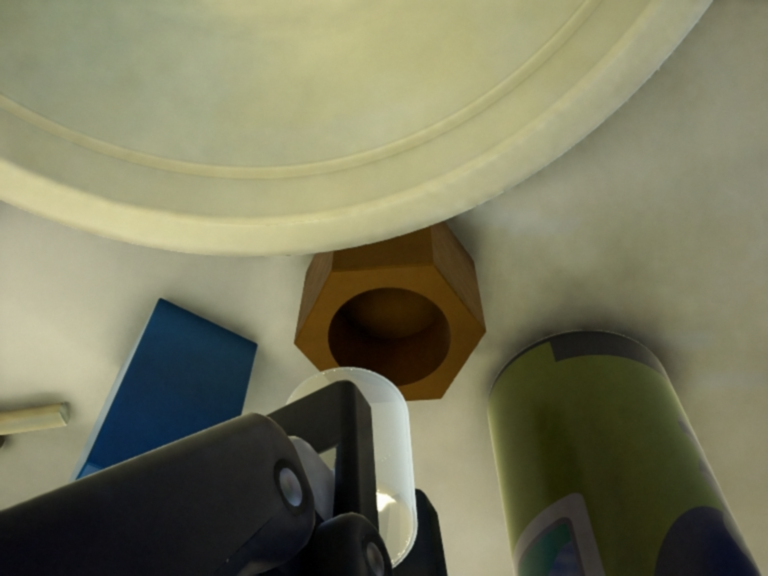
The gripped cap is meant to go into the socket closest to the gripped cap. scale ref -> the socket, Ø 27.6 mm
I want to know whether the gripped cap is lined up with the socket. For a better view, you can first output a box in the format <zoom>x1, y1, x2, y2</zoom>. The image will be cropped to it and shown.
<zoom>140, 170, 500, 530</zoom>
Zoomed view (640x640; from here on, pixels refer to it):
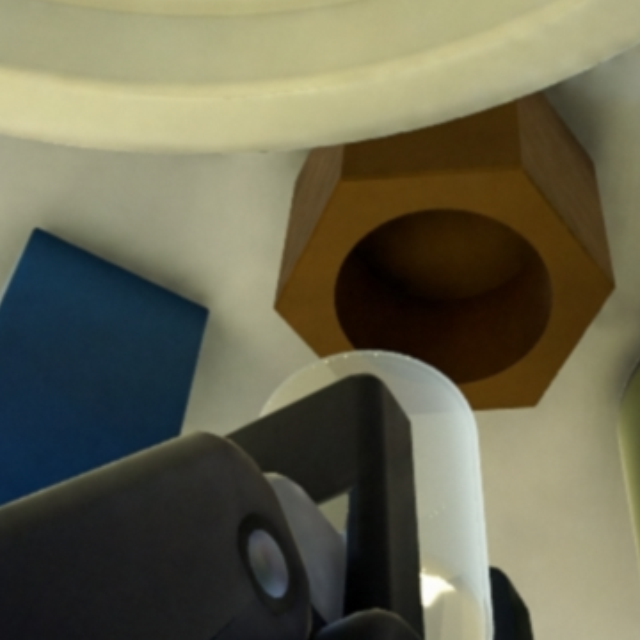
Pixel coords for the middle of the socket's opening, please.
(443, 300)
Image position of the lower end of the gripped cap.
(366, 446)
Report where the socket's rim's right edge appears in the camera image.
(552, 304)
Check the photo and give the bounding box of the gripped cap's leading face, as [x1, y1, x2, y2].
[254, 349, 476, 536]
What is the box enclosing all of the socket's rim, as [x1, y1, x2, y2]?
[334, 209, 552, 384]
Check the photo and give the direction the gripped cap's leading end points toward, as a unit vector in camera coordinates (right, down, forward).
[-0.07, -0.42, 0.91]
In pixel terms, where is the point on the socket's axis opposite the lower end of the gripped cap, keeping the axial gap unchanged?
(443, 447)
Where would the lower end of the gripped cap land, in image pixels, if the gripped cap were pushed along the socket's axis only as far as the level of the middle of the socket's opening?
(376, 299)
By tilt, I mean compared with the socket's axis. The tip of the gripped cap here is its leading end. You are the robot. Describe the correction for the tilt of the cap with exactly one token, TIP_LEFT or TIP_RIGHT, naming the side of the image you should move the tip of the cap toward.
TIP_RIGHT
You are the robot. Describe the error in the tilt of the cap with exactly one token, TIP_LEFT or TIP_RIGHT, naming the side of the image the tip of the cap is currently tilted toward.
TIP_LEFT
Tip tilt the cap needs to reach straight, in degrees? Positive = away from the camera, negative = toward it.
-8°
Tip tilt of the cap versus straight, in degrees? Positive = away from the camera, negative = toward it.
+8°
